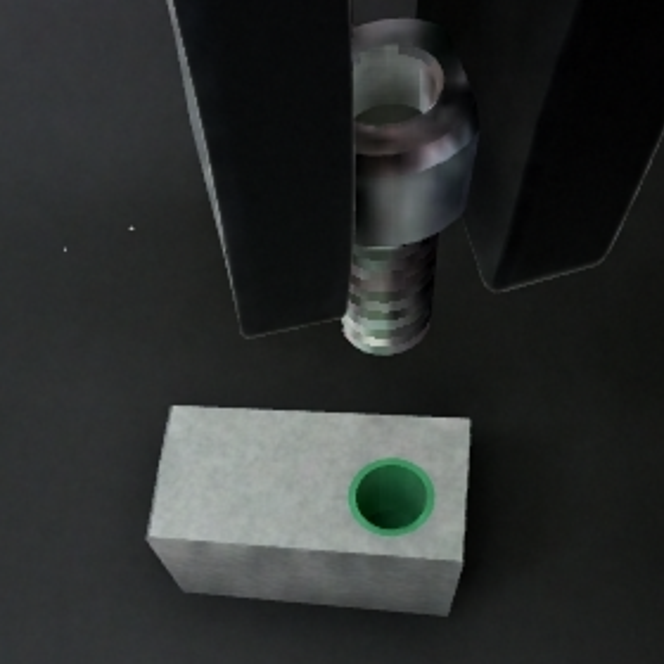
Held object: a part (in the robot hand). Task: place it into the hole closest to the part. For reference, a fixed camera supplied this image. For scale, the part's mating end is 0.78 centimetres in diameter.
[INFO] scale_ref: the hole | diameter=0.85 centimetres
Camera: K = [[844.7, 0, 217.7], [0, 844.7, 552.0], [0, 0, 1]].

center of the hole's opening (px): [391, 496]
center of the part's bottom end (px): [385, 316]
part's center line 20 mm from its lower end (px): [387, 138]
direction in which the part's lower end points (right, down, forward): [0.18, 0.34, 0.92]
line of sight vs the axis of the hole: 24°
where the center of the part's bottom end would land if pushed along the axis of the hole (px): [383, 468]

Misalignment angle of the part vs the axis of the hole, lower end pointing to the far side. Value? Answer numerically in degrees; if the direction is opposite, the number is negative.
0

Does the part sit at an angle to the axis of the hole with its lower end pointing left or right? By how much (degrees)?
0°

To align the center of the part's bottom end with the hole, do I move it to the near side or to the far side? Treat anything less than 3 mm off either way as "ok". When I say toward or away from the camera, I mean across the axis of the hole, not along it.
near side
